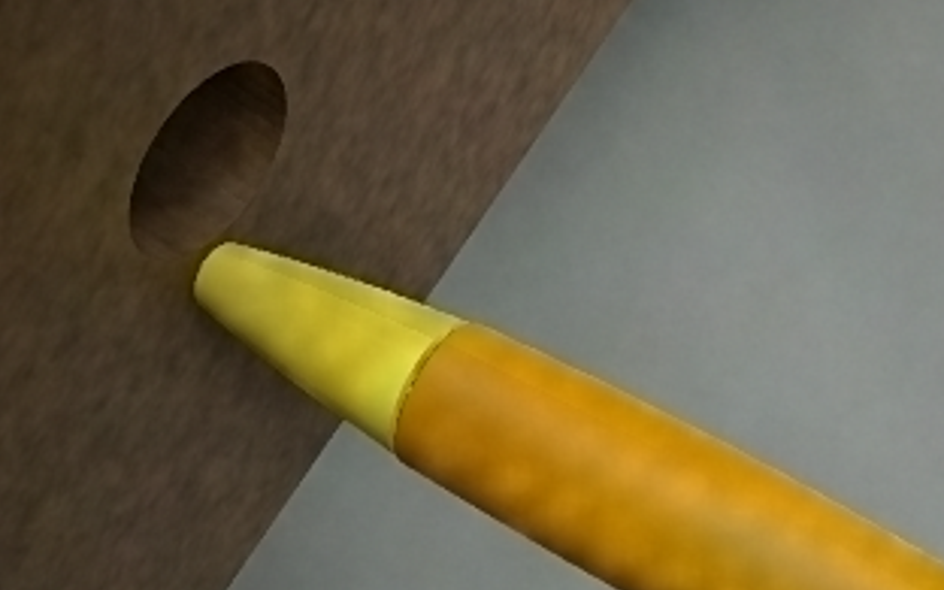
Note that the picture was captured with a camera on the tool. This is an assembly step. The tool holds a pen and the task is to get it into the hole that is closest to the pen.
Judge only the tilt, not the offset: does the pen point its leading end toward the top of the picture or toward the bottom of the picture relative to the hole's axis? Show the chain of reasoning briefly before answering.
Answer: Leading end at (214, 272)
30 mm back along its center line: (649, 504)
If it were straight, that would be at (626, 536)
The difference has a component of 38.5 px toward the top of the picture
At about 17.19 px/mm, that's 38.5 / 17.19 = 2.2 mm
Its tail end leans asin(2.2 / 30) = 4° that way, so its leading end points toward the bottom of the picture
Answer: Down
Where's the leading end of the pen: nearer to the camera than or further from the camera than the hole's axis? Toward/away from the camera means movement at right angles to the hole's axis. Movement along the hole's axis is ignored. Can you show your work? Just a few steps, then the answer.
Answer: Leading end at (214, 272), hole at (210, 162)
Gap along the axis ≈ 0.4 mm
Pushed straight in, it lands at (208, 268)
Its miss has a component of 57.3 px further from the camera
Scale that way ≈ 8.5 px/mm
Offset = 57.3 / 8.5 = 6.7 mm
Answer: Further
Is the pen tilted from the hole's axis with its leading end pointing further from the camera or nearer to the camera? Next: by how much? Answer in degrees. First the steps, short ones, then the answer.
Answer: If it were straight, the pen would be seen about 63° from end-on
It's seen about 65° from end-on
Its tail end leans 65 - 63 = 2° further from the camera, so its leading end points nearer to the camera
Answer: 2° nearer
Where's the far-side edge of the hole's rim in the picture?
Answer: (255, 193)
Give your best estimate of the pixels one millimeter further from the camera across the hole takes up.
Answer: 8.9
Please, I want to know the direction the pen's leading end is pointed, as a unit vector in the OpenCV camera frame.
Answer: [-0.88, -0.47, 0.09]
